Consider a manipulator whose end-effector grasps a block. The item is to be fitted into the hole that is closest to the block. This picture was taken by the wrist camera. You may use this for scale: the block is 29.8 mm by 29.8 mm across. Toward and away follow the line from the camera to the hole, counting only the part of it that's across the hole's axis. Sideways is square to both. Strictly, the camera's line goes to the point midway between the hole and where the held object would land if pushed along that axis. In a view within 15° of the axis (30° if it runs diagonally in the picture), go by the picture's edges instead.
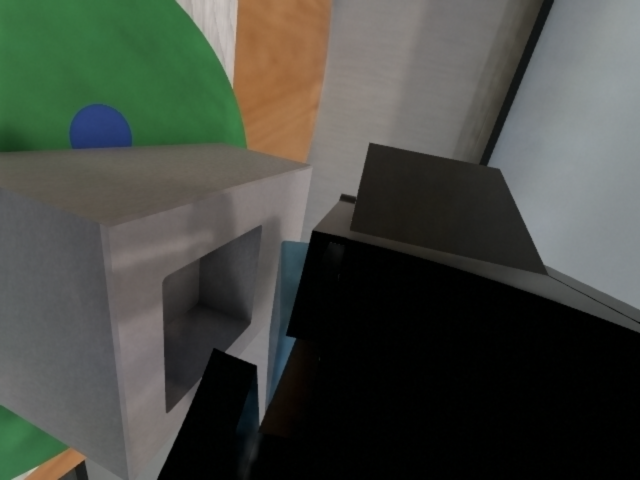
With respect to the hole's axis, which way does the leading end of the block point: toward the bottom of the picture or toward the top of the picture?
Down

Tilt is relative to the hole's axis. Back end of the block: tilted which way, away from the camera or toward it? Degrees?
Away from the camera, 19°

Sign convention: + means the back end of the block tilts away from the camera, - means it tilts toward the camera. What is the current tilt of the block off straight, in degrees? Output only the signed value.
+19

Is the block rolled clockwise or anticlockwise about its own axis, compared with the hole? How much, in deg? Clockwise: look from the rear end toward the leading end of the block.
Anticlockwise, 3°

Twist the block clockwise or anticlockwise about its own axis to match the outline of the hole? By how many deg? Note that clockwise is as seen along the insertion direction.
Clockwise, 3°

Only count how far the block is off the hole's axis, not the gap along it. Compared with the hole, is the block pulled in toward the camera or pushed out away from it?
Pushed out

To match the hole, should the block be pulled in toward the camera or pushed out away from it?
Pulled in

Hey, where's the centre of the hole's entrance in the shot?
(220, 308)

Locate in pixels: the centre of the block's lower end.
(273, 328)

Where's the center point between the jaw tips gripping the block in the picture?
(356, 306)

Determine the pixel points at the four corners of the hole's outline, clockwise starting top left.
(161, 278), (262, 223), (250, 323), (165, 416)

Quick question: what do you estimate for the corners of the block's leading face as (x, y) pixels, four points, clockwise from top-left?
(281, 238), (280, 325), (262, 439), (269, 330)

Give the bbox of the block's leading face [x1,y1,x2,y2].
[262, 238, 281, 439]

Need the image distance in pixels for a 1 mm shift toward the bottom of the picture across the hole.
4.9

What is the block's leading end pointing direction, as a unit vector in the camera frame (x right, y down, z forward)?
[-0.98, -0.11, -0.18]

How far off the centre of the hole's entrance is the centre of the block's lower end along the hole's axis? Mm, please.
11.7 mm

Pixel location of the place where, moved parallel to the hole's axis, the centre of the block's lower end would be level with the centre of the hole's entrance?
(227, 310)
